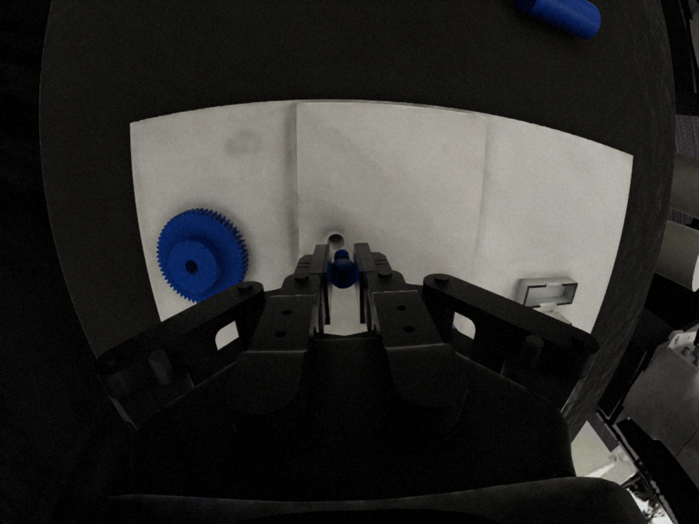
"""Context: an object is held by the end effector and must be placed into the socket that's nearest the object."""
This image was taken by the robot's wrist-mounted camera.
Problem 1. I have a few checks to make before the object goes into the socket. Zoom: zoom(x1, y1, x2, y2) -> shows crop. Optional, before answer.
zoom(290, 200, 390, 300)
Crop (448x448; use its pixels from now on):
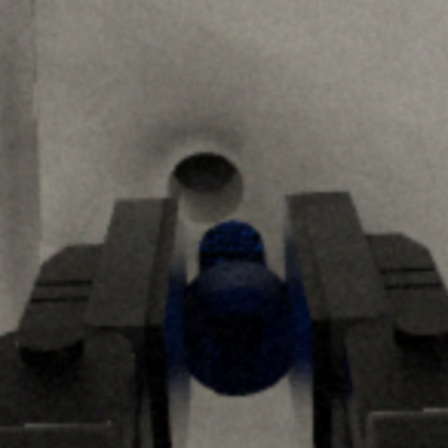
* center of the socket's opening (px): (205, 189)
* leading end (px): (231, 250)
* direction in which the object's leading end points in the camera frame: [-0.05, -0.37, 0.93]
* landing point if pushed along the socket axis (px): (229, 228)
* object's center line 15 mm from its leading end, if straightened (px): (235, 298)

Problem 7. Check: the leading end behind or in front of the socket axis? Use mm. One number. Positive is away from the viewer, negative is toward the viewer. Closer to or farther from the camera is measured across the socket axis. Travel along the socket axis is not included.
5.3

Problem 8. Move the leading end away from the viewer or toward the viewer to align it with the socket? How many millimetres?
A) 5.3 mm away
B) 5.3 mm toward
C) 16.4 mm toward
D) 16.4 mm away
B
